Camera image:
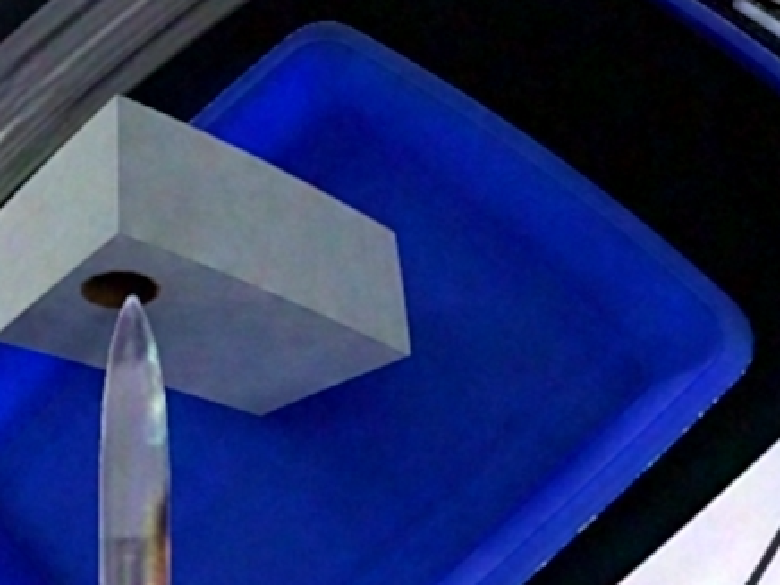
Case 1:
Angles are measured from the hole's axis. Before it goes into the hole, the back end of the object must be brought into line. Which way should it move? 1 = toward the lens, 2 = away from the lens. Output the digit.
2
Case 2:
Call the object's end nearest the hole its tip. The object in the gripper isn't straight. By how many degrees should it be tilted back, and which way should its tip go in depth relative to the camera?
5.0°, tip toward the camera
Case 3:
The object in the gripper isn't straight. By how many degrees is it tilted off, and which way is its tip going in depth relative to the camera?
5.0°, tip away from the camera
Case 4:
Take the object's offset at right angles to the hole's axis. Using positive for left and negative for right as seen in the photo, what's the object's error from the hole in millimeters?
-2.7 mm
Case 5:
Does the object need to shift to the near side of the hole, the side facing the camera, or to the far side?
far
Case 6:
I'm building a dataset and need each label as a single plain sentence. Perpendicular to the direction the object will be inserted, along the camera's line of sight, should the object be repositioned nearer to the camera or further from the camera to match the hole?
It should be repositioned further from the camera.
